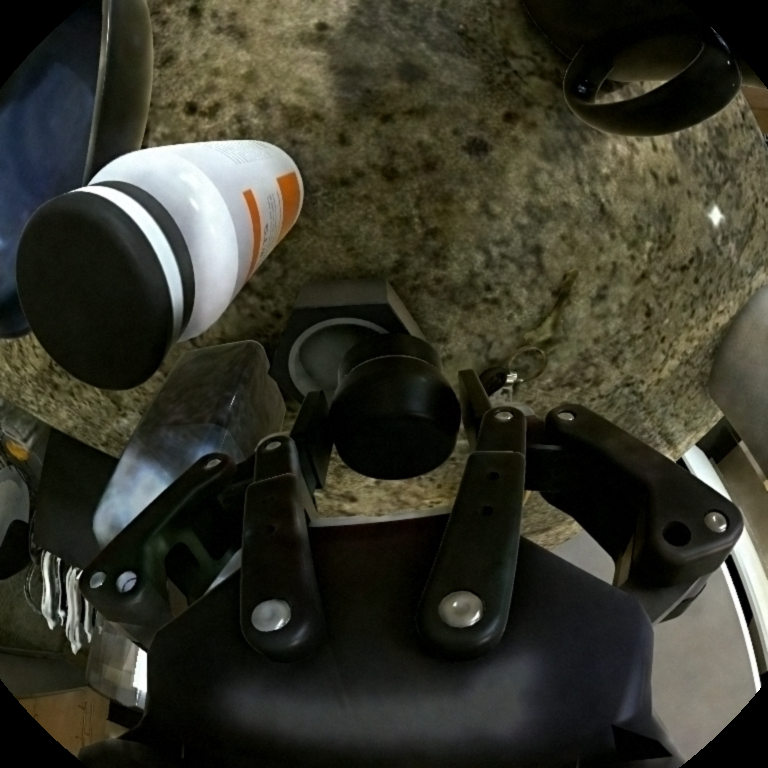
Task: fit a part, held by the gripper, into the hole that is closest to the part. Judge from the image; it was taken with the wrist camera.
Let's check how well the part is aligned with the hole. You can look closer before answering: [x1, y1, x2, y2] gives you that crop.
[270, 180, 610, 520]
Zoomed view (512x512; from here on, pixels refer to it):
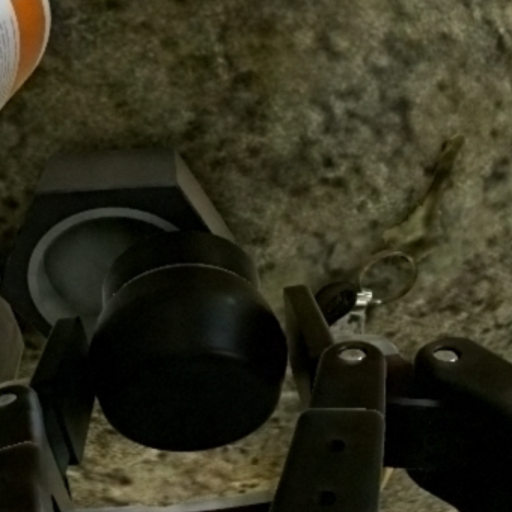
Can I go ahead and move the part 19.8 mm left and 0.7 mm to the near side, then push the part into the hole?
Not yet. Tilt the part's back end 4 degrees to the near side, pivoting on its leading end. Then make that move, and push it straight in.
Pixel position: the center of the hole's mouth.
(116, 286)
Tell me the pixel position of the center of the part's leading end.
(181, 294)
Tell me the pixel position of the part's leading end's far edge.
(178, 346)
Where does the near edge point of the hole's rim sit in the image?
(113, 216)
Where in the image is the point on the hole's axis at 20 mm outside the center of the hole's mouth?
(112, 331)
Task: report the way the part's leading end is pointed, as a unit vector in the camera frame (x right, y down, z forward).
[-0.05, -0.69, 0.72]
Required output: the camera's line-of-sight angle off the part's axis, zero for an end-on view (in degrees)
43
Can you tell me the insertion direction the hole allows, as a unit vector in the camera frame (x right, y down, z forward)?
[-0.03, -0.65, 0.76]
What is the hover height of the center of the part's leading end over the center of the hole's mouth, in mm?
2.8
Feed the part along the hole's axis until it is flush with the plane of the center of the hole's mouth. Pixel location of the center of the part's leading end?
(181, 288)
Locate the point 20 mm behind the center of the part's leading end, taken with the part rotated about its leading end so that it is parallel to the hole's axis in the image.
(185, 340)
